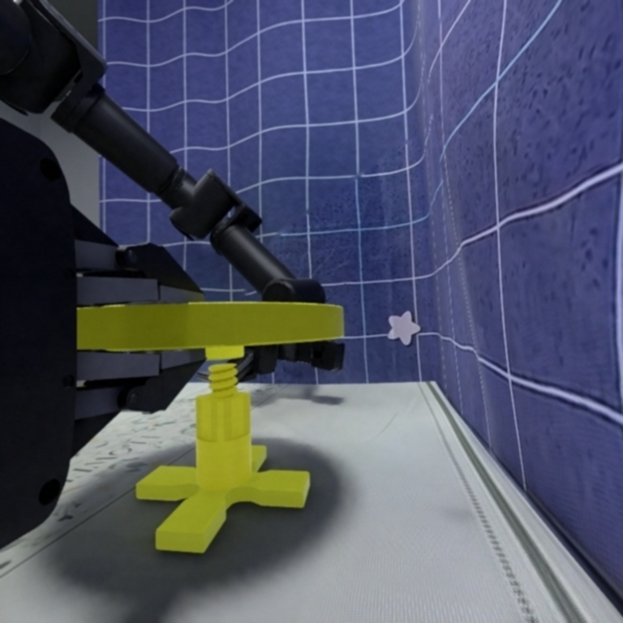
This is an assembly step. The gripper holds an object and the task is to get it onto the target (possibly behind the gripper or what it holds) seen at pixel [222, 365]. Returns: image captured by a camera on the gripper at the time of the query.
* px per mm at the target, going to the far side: 0.2
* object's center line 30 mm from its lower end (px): (215, 317)
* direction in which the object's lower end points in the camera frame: [0.03, 1.00, -0.05]

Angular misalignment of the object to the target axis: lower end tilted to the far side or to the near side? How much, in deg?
near side, 1°
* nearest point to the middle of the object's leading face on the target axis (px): (222, 356)

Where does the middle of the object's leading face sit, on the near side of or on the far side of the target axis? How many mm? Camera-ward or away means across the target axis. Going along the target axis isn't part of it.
Unclear from this view: somewhere between 31 mm to the near side and 5 mm to the near side. A closer look or another angle would help.
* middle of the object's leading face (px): (215, 357)
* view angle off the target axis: 83°

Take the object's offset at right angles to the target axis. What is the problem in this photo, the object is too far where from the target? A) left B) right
A

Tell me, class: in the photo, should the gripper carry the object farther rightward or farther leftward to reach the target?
It should carry it farther rightward.
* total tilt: 1°
